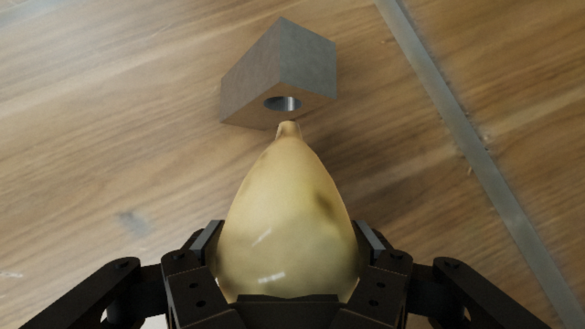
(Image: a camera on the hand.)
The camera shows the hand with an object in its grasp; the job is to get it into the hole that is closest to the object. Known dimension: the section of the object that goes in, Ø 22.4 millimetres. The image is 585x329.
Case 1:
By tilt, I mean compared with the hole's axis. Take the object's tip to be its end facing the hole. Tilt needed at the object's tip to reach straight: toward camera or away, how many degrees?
Toward, 9.4°

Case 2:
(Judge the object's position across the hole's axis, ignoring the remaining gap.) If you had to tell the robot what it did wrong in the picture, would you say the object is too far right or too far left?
I'd say it's too far right.

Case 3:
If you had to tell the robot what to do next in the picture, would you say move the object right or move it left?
I'd say move it left.

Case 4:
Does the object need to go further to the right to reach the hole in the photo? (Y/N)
N
